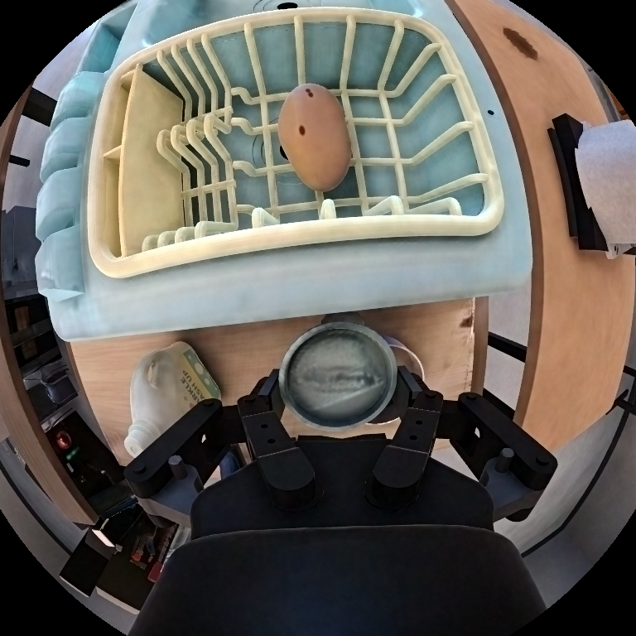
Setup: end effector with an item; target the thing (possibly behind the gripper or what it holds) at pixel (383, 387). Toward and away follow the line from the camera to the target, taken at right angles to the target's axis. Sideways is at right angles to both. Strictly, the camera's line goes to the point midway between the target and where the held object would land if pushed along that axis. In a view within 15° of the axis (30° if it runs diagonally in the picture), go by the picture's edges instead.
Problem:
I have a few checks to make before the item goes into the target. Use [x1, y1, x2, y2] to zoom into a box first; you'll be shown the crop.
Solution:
[170, 260, 450, 540]
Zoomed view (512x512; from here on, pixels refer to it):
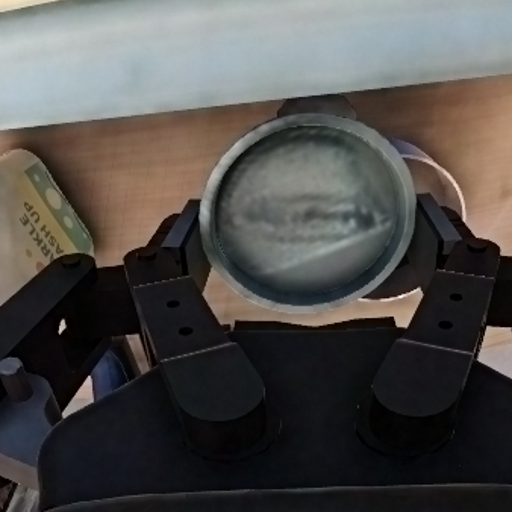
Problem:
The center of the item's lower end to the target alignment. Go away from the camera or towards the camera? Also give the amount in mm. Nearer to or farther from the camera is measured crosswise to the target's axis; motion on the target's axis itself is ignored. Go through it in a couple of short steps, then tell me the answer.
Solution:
Leading end at [307, 212], target at [390, 233]
Gap along the axis ≈ 18.5 mm
Pushed straight in, it lands at [301, 190]
Its miss has a component of 77.9 px towards the camera
Scale that way ≈ 2.46 px/mm
Offset = 77.9 / 2.46 = 31.7 mm
So: away, 31.7 mm
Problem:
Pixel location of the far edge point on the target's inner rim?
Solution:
[415, 290]
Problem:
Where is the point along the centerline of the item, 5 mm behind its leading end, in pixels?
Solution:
[309, 218]
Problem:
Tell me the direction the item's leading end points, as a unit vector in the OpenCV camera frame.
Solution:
[-0.05, -0.18, 0.98]
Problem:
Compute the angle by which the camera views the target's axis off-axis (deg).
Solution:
32 degrees
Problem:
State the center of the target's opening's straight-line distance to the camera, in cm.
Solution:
17.7 cm
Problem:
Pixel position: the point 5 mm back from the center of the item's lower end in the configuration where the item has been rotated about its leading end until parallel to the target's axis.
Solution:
[309, 218]
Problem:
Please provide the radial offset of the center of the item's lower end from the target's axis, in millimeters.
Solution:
38.5 mm
